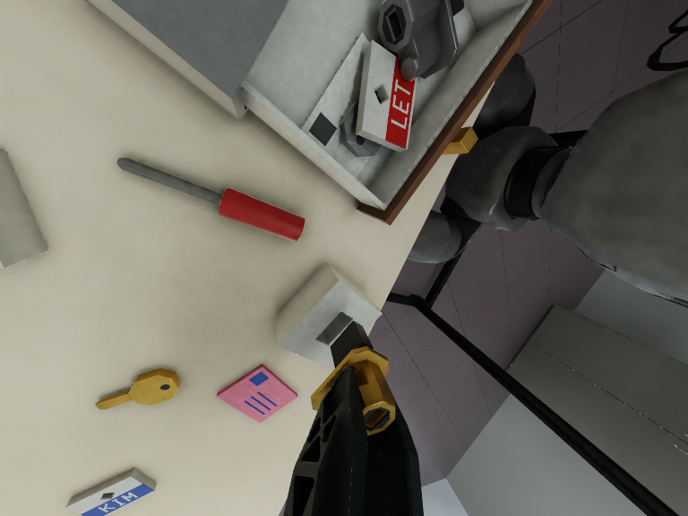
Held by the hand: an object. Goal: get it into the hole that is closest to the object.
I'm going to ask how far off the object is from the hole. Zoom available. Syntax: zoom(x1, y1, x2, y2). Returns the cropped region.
zoom(290, 260, 480, 450)
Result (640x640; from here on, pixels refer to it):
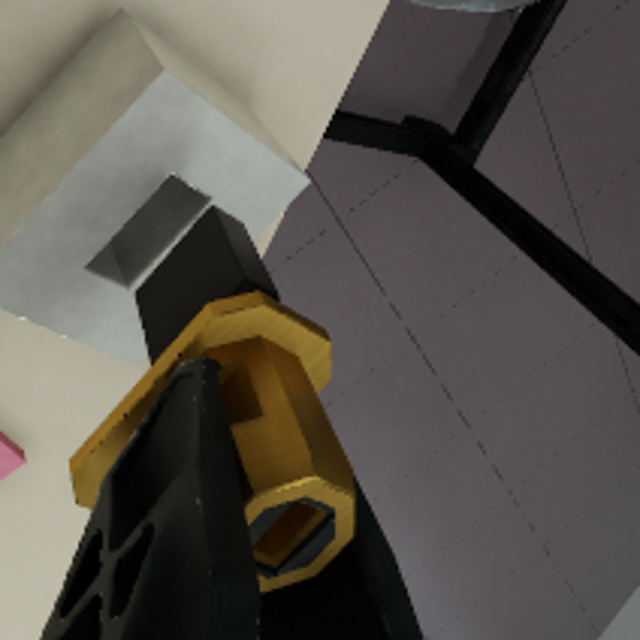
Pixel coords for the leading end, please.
[188, 257]
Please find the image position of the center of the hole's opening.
[149, 232]
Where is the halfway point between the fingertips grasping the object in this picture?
[258, 390]
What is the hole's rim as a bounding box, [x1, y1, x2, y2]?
[85, 173, 211, 289]
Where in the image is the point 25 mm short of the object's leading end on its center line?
[221, 351]
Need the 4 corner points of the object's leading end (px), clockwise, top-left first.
[210, 200], [245, 222], [166, 311], [130, 292]
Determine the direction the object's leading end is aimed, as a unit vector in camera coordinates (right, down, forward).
[-0.22, -0.32, 0.92]
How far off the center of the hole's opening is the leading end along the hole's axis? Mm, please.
18.7 mm
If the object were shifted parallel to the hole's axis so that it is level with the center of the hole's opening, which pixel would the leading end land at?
[158, 200]
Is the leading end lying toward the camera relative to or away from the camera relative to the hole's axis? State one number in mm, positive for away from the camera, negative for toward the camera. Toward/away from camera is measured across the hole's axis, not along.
-7.3
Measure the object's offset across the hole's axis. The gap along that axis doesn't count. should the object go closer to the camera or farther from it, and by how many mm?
farther from the camera, 7.3 mm
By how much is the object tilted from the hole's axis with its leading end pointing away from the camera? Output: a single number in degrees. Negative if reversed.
+7
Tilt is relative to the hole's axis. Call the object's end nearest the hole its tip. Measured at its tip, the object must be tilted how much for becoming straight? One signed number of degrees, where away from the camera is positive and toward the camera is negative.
-7°
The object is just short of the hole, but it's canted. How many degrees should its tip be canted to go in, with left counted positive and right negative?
+6°
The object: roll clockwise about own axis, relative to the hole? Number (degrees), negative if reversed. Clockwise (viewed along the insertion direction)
-4
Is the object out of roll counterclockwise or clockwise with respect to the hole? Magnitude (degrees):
4 deg counterclockwise
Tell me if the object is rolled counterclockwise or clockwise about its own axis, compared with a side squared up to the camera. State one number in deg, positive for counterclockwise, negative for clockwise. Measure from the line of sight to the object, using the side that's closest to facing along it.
+34
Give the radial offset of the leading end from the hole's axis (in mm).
8.9
